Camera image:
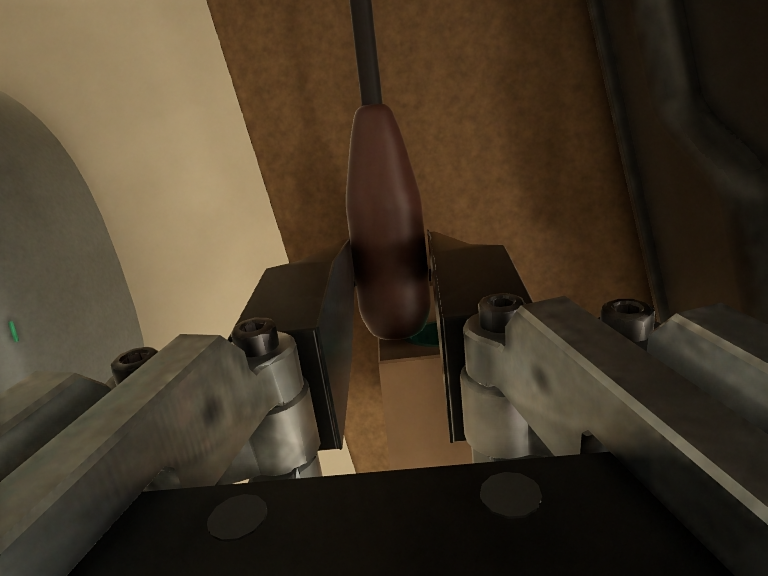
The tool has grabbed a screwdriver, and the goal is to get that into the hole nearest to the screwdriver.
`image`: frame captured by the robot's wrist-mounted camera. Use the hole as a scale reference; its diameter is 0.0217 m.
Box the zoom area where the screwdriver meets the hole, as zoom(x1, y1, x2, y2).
zoom(200, 70, 550, 420)
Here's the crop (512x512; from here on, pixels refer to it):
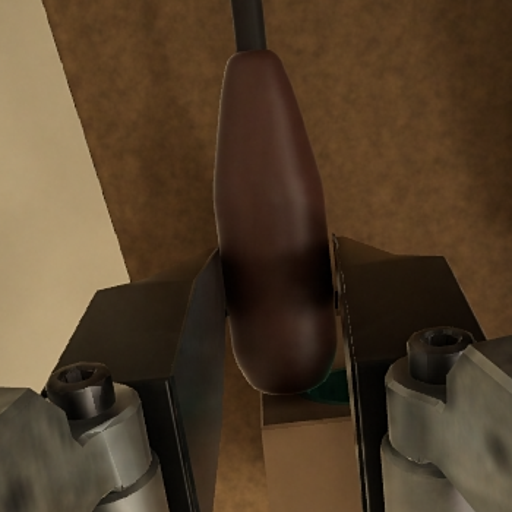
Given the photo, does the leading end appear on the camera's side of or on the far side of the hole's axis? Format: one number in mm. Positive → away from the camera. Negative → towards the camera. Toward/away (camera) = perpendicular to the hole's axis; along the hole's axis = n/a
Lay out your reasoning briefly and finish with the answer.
Leading end at (289, 385), hole at (374, 382)
Gap along the axis ≈ 0.5 mm
Pushed straight in, it lands at (290, 388)
Its miss has a component of 1.6 px away from the camera
Scale that way ≈ 1.62 px/mm
Offset = 1.6 / 1.62 = 1.0 mm
So: 1.0
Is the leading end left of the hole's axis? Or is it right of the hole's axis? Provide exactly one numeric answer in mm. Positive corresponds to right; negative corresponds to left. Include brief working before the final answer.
Leading end at (289, 385), hole at (374, 382)
Gap along the axis ≈ 0.5 mm
Pushed straight in, it lands at (290, 388)
Its miss has a component of 84.0 px left
Scale that way ≈ 6.23 px/mm
Offset = 84.0 / 6.23 = 13.5 mm
So: -13.5
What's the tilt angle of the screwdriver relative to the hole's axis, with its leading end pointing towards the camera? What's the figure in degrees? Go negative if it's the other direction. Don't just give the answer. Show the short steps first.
Leading end at (289, 385)
50 mm back along its center line: (254, 64)
If it were straight, that would be at (256, 66)
The difference has a component of 3.1 px towards the camera
At about 0.95 px/mm, that's 3.1 / 0.95 = 3.3 mm
Its rear end leans asin(3.3 / 50) = 4° that way, so its leading end points away from the camera
So: -4
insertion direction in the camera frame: [0.11, 0.98, 0.17]
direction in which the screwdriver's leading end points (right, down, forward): [0.11, 0.97, 0.24]
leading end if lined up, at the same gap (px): (373, 379)
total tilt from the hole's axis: 4 degrees
